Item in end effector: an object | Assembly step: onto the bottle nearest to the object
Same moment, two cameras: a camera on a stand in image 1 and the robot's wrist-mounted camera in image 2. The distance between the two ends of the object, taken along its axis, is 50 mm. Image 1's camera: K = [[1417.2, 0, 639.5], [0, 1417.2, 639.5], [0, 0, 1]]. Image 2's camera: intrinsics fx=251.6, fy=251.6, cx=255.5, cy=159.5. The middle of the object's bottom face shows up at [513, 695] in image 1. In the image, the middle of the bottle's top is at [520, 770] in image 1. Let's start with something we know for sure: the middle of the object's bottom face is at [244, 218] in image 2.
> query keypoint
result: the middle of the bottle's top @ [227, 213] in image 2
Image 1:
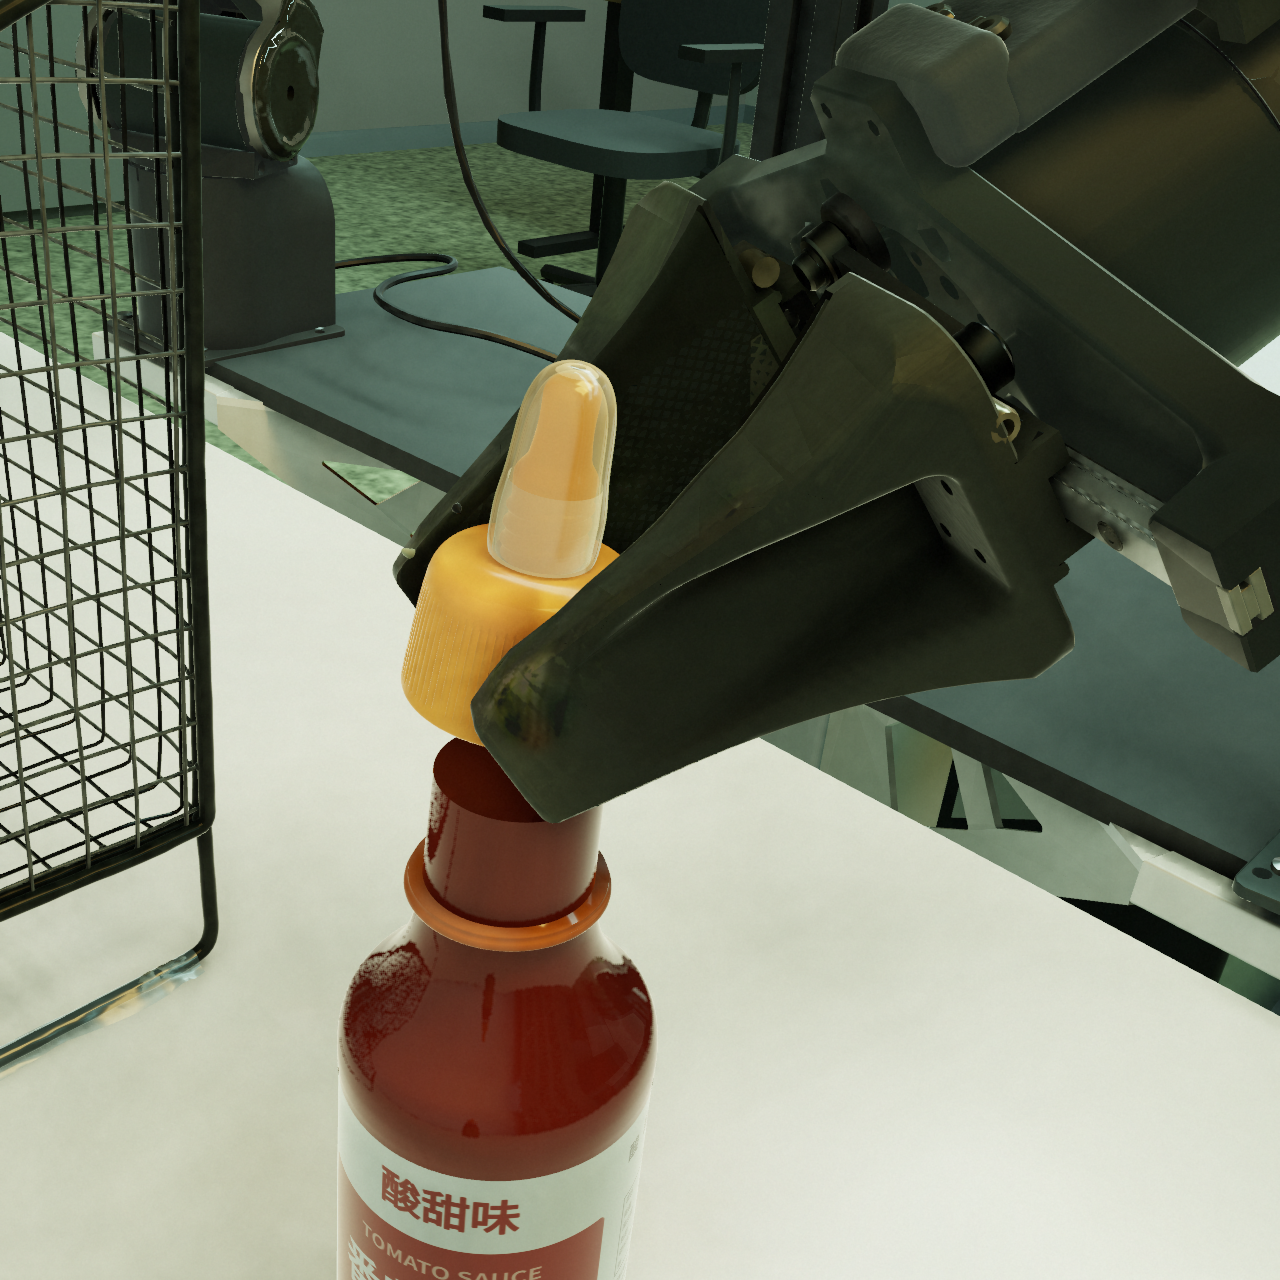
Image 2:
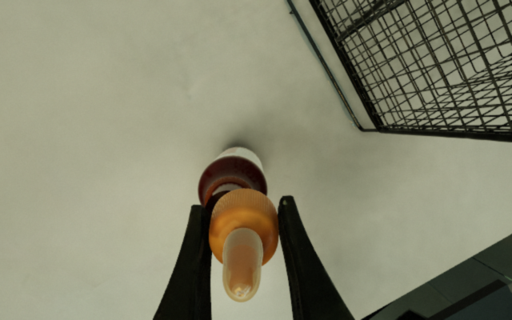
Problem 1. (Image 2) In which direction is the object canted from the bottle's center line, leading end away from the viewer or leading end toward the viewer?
Toward
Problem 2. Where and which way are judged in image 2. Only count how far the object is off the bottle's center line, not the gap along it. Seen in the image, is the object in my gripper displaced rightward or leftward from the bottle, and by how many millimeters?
Rightward, 9 mm
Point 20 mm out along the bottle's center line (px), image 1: [529, 647]
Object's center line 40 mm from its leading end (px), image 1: [564, 435]
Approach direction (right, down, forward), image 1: [-0.10, 0.87, 0.48]
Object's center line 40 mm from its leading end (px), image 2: [241, 272]
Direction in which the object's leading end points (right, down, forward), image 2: [-0.02, -0.23, 0.97]
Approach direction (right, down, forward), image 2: [-0.02, -0.12, 0.99]
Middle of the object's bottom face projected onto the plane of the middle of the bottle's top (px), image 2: [245, 214]
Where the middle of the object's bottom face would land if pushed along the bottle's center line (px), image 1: [510, 735]
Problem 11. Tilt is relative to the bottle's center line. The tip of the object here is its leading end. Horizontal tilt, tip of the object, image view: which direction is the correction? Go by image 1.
Right
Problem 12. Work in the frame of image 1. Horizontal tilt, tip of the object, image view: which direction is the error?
Left
